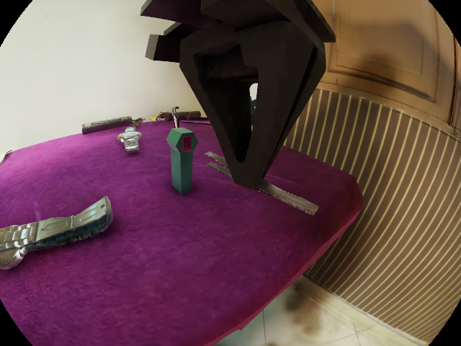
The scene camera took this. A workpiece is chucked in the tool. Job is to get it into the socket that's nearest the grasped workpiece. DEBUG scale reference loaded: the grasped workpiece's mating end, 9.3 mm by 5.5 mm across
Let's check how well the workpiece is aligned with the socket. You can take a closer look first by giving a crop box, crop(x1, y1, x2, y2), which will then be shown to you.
crop(160, 100, 260, 200)
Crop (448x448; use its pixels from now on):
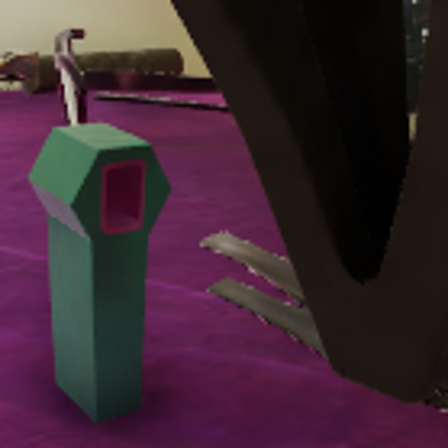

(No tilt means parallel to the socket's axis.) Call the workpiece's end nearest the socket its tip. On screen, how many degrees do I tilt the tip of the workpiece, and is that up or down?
2.6°, up

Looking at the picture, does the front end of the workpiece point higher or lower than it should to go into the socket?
lower

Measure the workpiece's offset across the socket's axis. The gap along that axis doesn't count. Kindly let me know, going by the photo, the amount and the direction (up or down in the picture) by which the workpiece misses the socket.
Down, 2 mm

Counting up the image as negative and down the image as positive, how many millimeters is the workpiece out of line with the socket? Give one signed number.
+2 mm

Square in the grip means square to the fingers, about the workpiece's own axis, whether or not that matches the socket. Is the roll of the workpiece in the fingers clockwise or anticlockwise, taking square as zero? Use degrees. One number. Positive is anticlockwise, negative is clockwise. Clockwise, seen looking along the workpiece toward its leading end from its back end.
11.0

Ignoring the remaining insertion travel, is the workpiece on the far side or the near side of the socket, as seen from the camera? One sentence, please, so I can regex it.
It is on the far side.

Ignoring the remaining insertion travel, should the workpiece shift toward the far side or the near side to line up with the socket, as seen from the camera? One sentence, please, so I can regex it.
It should shift toward the near side.

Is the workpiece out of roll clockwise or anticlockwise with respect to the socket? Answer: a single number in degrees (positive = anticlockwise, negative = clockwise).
10.7

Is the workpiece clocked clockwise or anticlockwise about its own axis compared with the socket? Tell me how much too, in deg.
10.7° anticlockwise
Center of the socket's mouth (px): (123, 197)
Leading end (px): (212, 260)
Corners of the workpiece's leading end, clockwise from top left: (197, 240), (222, 229), (227, 279), (203, 291)
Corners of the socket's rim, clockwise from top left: (106, 169), (142, 164), (139, 223), (104, 230)
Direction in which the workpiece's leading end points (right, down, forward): [-0.70, -0.36, 0.61]
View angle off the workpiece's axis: 43.7°
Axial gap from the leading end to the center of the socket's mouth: 26 mm
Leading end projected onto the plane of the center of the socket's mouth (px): (130, 212)
